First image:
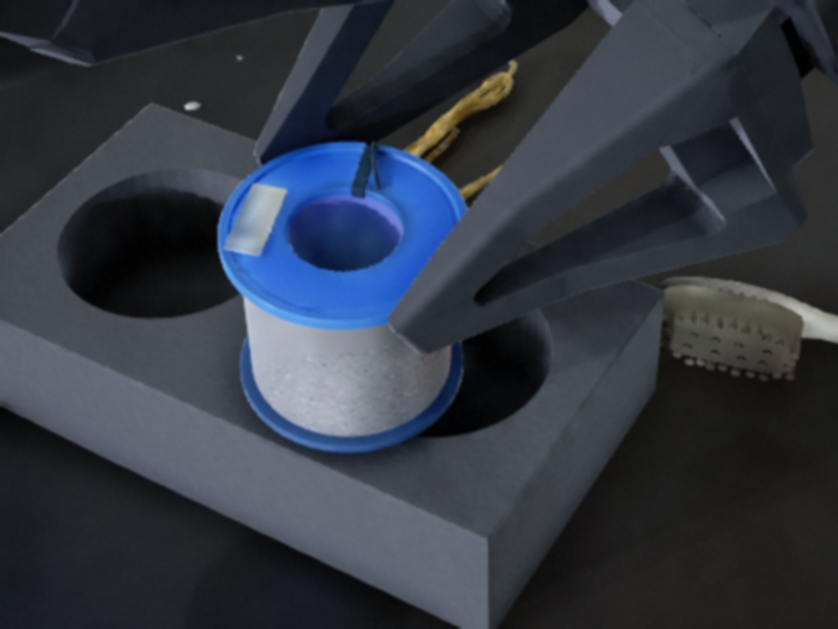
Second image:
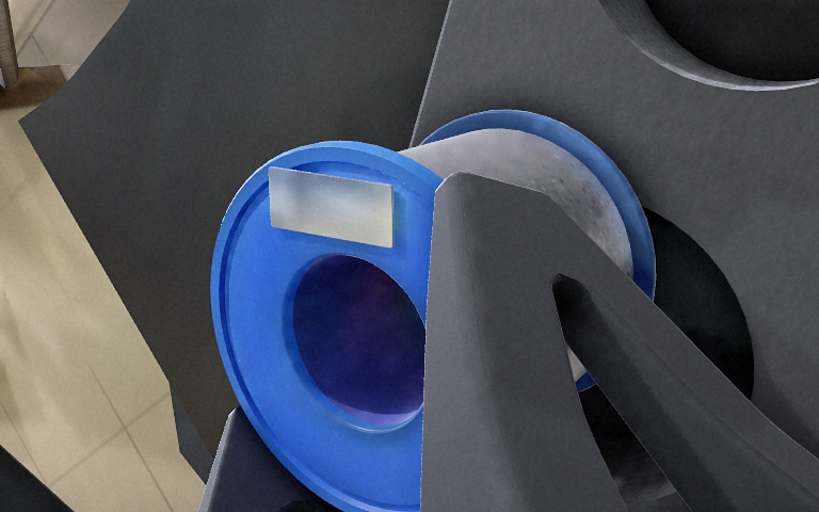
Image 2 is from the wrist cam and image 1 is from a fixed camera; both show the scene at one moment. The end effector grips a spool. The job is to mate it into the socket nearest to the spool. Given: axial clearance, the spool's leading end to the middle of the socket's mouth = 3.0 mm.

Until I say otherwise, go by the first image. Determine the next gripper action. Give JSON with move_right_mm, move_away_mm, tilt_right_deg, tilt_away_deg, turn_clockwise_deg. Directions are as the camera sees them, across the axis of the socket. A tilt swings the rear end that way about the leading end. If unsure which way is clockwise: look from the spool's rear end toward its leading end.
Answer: {"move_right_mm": 17.5, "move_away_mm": 6.6, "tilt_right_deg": -1, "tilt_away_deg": 4, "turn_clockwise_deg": 0}
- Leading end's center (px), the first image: (352, 364)
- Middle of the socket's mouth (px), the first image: (432, 346)
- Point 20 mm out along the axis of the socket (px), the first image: (429, 279)
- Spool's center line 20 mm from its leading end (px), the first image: (348, 301)
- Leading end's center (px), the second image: (511, 257)
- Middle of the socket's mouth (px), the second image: (580, 352)
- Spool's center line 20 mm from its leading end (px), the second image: (445, 293)
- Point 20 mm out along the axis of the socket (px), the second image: (532, 397)
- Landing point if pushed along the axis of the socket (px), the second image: (519, 253)
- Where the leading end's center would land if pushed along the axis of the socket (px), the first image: (352, 374)
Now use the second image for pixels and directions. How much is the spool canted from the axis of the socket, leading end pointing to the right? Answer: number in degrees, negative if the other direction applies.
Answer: 3.3
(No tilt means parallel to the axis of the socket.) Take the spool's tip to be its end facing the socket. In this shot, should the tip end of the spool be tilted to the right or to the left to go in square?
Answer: It should be tilted to the left.
